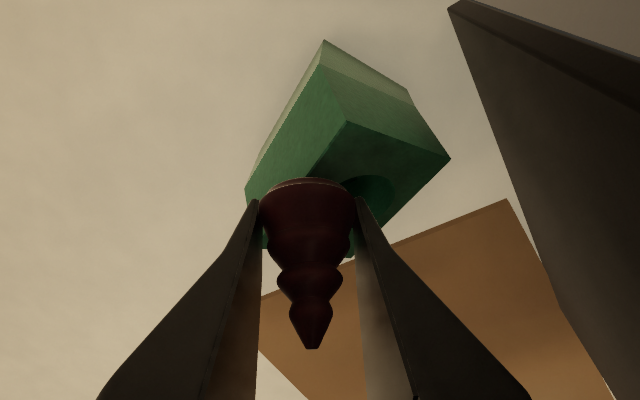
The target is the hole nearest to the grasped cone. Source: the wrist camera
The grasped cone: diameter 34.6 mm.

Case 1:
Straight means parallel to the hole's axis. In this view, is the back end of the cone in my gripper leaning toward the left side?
Yes

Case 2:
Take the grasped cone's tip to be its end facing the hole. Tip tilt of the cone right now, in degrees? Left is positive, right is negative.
-14°

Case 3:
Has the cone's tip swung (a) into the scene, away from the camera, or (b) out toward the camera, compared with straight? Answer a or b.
b

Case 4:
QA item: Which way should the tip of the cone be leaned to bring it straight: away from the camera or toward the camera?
The tip should be leaned 9° away from the camera.

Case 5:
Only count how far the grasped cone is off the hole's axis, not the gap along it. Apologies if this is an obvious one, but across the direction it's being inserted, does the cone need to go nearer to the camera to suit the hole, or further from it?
further

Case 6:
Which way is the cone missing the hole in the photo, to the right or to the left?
It's missing it to the left.
